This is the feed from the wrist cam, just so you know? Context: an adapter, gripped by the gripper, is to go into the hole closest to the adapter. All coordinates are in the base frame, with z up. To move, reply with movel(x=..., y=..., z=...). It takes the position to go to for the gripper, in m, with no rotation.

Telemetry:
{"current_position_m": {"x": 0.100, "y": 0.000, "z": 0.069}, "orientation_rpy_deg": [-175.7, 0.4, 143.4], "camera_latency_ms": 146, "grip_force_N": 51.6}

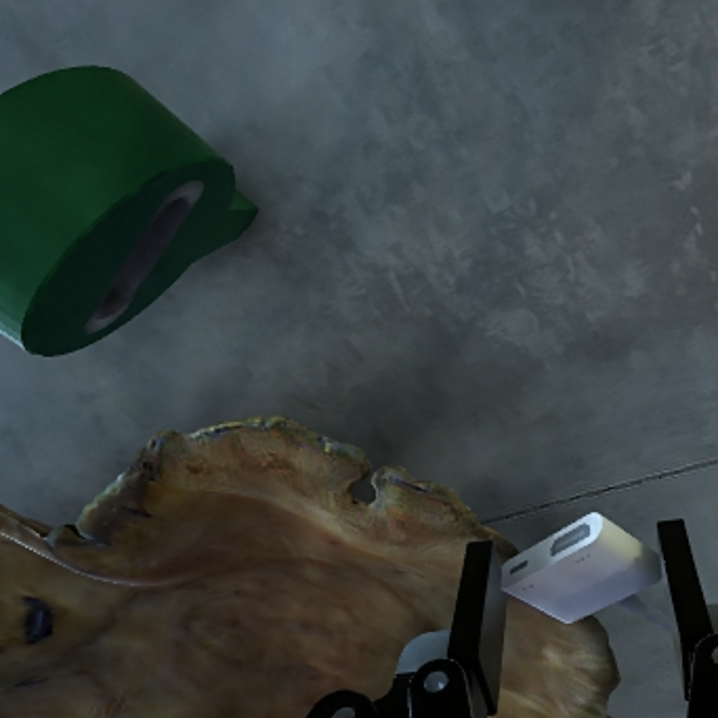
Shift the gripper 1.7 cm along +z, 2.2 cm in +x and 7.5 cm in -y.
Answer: movel(x=0.122, y=-0.075, z=0.086)
